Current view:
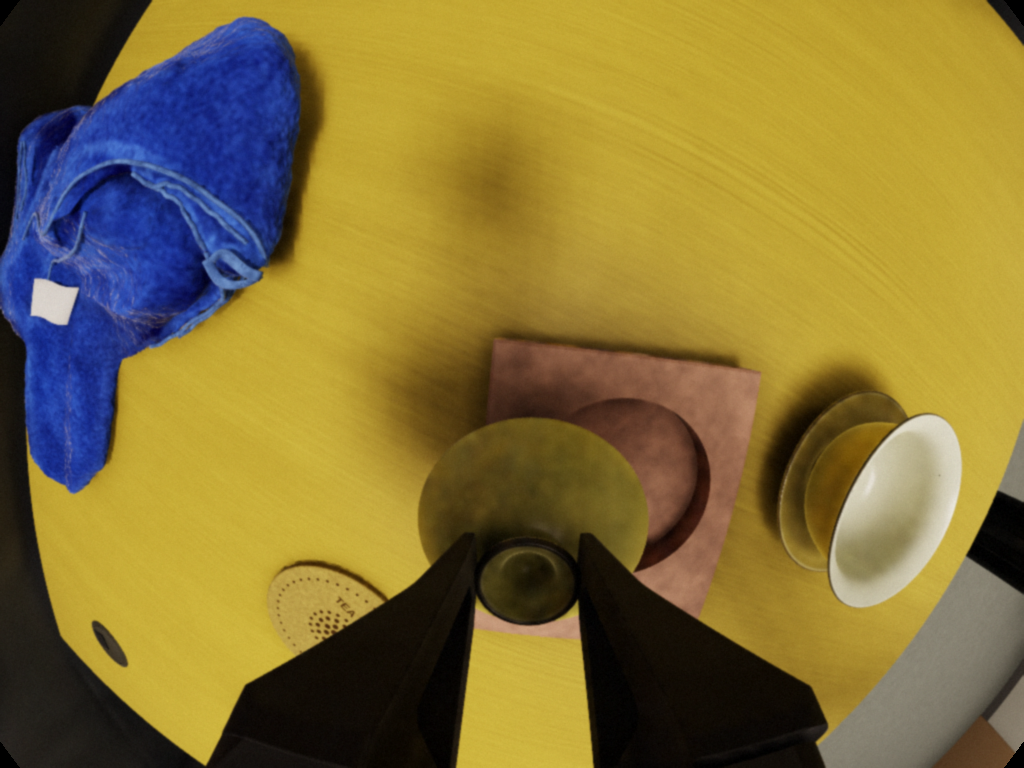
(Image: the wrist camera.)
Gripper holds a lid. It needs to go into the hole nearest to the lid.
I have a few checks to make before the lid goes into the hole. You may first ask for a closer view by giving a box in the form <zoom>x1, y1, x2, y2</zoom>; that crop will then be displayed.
<zoom>180, 198, 750, 768</zoom>
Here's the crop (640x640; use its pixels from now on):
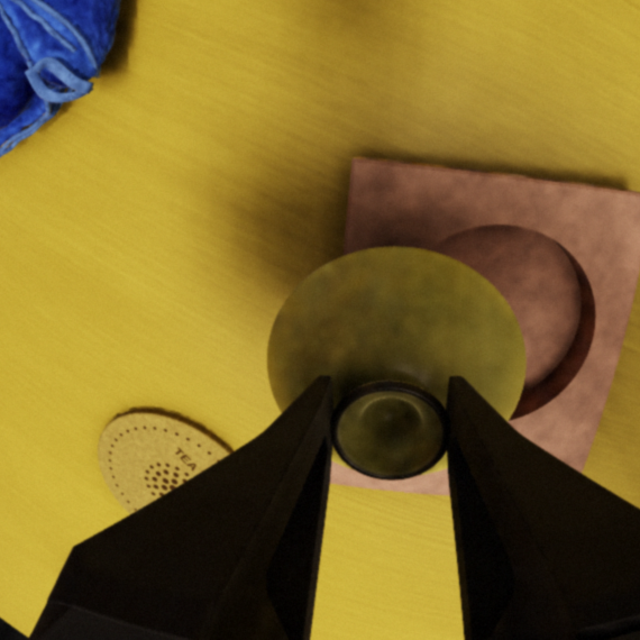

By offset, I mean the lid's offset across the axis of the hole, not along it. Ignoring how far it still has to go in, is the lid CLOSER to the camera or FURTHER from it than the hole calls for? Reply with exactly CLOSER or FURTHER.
CLOSER

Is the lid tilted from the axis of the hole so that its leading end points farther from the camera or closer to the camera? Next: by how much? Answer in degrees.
0 degrees

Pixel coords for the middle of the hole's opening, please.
[493, 332]

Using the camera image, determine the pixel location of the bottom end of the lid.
[395, 373]

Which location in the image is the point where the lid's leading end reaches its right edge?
[524, 346]

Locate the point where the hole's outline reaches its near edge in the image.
[474, 227]

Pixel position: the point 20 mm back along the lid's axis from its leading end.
[392, 407]

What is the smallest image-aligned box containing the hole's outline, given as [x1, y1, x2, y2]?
[384, 224, 595, 424]

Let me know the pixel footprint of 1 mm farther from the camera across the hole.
2.5

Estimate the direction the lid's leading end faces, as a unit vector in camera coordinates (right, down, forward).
[0.08, -0.13, 0.99]

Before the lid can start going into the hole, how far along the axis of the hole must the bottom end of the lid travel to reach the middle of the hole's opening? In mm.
35.0 mm

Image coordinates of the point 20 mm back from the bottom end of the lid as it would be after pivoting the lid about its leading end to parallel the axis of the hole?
[393, 408]

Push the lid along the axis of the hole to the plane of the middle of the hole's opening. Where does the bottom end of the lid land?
[397, 328]

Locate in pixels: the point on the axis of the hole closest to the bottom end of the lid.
[512, 376]
